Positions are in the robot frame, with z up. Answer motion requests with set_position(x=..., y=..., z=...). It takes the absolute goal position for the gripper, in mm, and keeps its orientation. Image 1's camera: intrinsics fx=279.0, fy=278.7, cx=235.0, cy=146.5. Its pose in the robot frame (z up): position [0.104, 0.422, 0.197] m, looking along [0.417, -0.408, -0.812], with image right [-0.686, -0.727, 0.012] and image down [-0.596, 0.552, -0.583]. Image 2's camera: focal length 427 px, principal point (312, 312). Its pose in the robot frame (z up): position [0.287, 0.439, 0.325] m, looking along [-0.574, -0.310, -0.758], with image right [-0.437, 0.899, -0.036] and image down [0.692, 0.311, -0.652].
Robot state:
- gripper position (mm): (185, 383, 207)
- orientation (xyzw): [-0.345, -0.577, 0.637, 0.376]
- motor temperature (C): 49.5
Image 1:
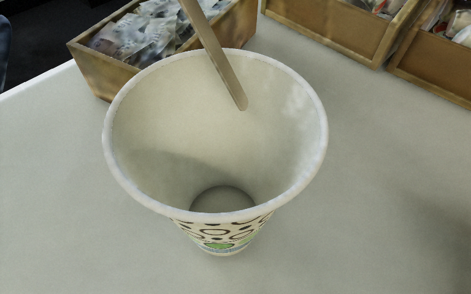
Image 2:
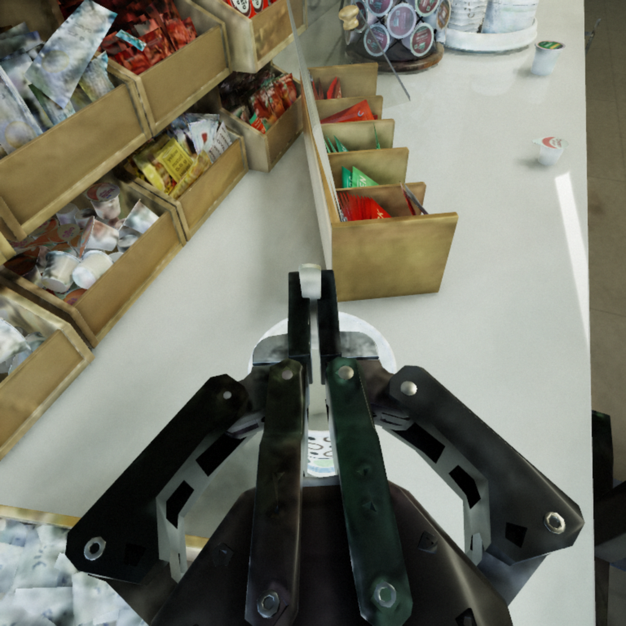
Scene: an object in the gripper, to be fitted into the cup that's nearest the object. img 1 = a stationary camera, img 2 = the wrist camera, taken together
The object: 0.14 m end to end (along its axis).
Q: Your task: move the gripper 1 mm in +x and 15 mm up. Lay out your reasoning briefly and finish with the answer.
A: Now at (185, 383, 207)
Move by (1, 0, 15)
x: 185 + 1 = 186
y: 383 + 0 = 383
z: 207 + 15 = 222
Answer: set_position(x=186, y=383, z=222)
